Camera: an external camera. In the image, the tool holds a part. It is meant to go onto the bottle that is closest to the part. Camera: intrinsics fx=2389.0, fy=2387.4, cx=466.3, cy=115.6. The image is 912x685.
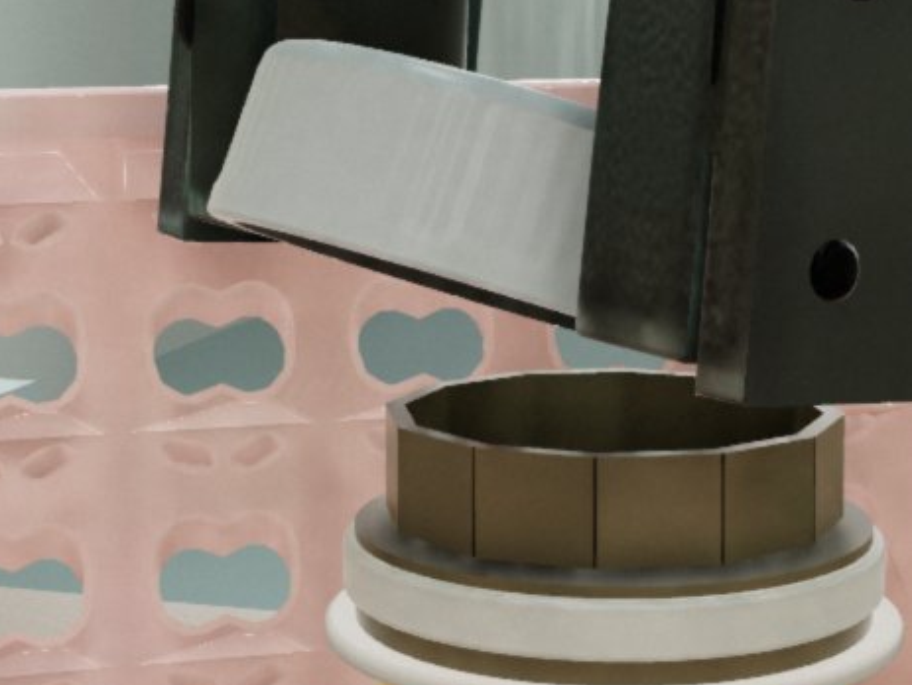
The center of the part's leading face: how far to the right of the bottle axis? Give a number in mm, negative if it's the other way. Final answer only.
-9.9

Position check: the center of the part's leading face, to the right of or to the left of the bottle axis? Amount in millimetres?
Left, 9.9 mm

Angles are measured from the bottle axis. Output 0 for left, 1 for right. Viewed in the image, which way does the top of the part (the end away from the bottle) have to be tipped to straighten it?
0

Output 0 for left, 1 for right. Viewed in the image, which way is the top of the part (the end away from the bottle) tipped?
1

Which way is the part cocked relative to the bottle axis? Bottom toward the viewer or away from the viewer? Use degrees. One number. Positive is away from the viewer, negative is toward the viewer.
-11

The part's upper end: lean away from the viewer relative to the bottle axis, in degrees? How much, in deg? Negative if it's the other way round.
11

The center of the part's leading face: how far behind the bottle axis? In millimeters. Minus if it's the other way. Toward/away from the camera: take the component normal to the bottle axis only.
-7.5

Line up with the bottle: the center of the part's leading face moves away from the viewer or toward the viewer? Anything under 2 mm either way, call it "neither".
Away

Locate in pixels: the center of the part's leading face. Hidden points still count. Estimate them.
(473, 294)

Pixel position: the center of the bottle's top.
(612, 407)

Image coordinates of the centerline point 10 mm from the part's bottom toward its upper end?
(514, 157)

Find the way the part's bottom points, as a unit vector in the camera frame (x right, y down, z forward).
[-0.29, 0.95, -0.10]

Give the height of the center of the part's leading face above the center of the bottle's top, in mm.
9.4 mm

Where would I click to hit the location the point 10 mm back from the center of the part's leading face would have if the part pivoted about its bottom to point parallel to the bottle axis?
(473, 151)

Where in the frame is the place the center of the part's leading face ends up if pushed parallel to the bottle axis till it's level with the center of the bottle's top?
(473, 428)
